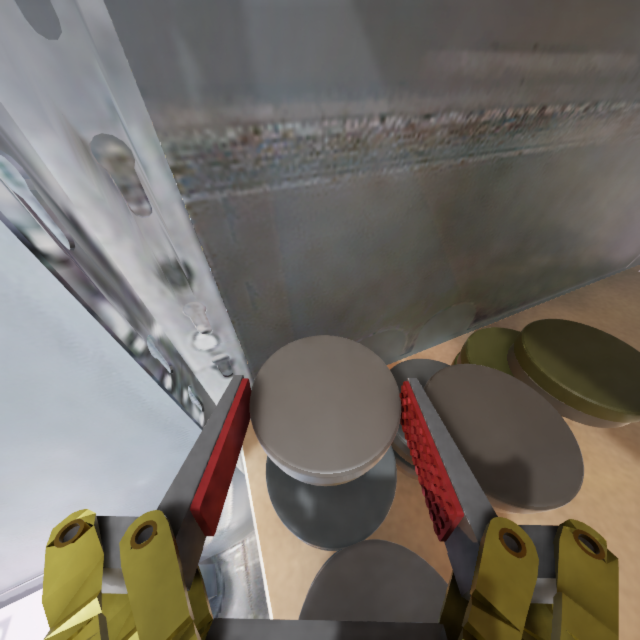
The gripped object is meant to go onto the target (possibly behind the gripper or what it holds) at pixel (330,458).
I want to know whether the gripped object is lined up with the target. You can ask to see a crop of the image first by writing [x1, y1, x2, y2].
[220, 300, 520, 600]
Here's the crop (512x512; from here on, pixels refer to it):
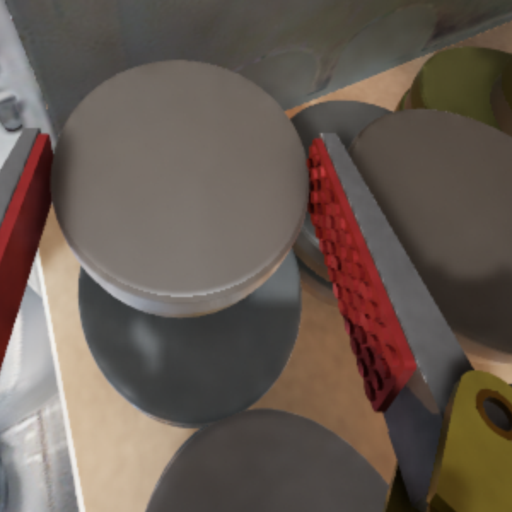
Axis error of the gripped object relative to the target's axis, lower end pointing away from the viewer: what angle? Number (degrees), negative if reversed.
0
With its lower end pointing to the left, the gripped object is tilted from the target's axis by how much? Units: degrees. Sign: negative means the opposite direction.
+1
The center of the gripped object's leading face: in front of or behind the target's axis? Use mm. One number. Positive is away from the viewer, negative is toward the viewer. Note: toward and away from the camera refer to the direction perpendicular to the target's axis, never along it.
+19.7
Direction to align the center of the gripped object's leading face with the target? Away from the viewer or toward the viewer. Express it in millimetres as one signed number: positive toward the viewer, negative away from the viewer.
+19.7
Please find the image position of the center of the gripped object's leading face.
[178, 188]
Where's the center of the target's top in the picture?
[189, 270]
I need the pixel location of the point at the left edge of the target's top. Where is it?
[79, 265]
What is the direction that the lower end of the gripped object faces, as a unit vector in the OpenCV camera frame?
[0.00, 0.71, 0.70]
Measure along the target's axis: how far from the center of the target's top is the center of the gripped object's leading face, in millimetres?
21.7 mm
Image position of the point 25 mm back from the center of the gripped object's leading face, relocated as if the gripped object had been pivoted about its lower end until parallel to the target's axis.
[178, 152]
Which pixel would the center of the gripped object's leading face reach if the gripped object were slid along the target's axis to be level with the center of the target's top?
[178, 213]
